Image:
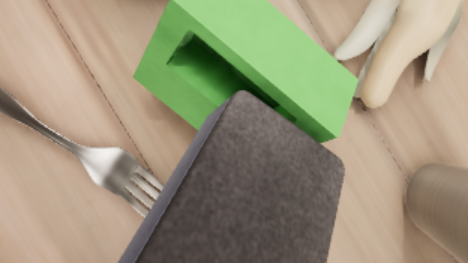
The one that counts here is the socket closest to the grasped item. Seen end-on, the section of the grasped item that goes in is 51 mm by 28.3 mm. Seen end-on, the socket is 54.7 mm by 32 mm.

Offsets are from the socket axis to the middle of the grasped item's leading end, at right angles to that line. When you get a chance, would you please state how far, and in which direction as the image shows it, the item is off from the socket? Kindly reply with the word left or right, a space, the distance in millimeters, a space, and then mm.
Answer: right 26.4 mm
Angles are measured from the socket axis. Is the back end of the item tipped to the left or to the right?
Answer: right
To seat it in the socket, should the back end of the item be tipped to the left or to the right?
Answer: left
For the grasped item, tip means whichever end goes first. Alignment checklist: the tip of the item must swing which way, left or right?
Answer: right
